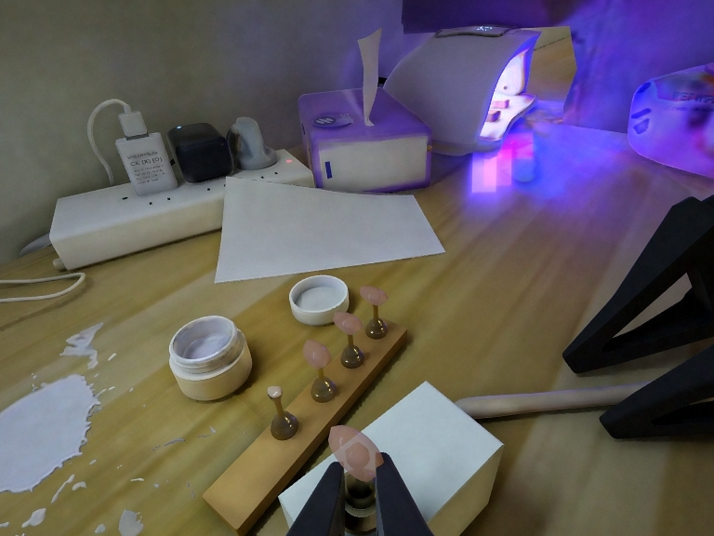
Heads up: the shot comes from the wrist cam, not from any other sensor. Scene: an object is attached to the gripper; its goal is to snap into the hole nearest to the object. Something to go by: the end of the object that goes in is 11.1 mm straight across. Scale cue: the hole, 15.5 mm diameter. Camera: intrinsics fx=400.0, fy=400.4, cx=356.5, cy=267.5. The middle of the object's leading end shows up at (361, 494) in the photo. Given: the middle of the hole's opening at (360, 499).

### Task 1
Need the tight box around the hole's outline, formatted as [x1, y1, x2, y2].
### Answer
[332, 471, 388, 531]
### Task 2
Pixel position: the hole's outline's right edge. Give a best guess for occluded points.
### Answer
(389, 495)
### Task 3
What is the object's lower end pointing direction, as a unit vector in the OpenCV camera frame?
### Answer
[0.04, 0.76, 0.65]
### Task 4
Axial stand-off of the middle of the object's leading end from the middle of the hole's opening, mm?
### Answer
3.7 mm
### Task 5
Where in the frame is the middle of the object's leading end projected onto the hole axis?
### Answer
(359, 493)
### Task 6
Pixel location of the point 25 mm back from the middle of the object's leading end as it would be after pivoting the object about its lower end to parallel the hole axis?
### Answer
(355, 441)
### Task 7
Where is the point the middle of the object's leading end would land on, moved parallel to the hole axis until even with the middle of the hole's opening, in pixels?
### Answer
(361, 500)
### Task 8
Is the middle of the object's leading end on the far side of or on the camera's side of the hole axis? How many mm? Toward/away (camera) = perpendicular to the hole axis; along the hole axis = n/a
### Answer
Camera's side, 0.3 mm
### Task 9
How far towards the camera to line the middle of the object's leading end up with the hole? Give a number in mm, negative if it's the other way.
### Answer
-0.3
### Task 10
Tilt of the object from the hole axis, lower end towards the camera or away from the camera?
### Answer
Away
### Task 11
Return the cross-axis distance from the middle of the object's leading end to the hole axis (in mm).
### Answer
0.4 mm
